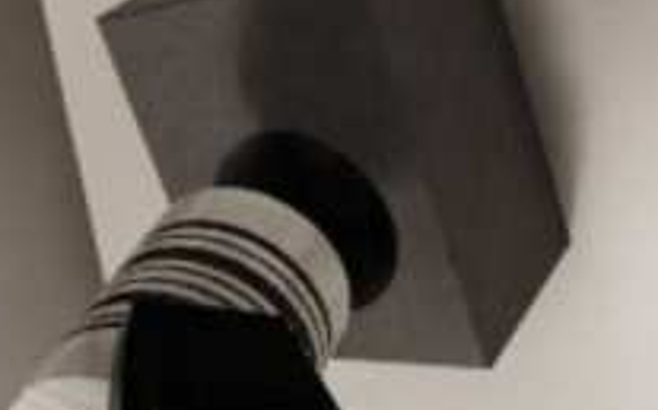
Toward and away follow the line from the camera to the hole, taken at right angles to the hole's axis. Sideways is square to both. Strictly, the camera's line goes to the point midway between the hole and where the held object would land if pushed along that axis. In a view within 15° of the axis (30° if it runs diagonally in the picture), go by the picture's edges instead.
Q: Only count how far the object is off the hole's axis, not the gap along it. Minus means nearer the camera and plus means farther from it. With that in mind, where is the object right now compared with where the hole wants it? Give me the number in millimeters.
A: -9.8 mm

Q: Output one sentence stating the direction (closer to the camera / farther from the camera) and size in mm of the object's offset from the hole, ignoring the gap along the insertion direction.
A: The object is 9.8 mm closer to the camera.

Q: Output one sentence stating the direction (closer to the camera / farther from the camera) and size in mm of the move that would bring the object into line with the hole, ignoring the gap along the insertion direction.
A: Move it 9.8 mm farther from the camera.

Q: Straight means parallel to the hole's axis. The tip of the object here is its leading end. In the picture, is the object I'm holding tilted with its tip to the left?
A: Yes

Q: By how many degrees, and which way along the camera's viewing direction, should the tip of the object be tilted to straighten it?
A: 8° toward the camera

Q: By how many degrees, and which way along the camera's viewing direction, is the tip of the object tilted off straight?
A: 8° away from the camera

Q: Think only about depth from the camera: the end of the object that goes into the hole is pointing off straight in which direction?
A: Away from the camera
